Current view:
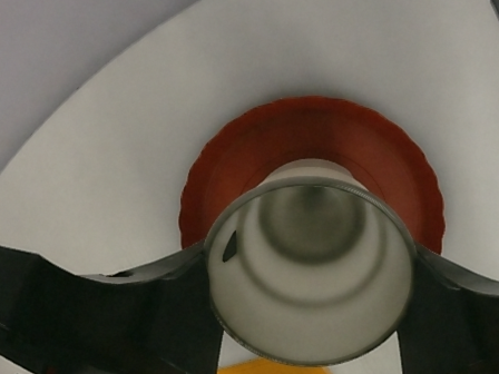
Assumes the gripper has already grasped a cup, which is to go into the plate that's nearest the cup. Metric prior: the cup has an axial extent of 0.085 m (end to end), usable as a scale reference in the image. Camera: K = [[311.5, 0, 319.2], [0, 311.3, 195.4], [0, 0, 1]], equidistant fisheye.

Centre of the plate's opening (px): [311, 239]
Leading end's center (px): [311, 214]
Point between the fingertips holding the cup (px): [311, 225]
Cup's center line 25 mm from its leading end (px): [311, 229]
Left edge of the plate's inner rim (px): [181, 233]
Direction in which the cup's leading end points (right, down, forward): [-0.01, -0.25, 0.97]
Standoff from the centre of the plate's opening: 3.7 mm
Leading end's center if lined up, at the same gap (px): [311, 242]
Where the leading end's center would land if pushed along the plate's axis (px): [311, 213]
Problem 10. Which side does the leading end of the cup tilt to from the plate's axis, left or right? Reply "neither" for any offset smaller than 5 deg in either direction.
neither
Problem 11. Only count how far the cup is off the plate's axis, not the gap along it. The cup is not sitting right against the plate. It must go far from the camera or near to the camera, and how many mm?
Far from the camera, by 17.5 mm.
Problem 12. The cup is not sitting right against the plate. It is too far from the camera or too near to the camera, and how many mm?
Too near to the camera, by 17.5 mm.
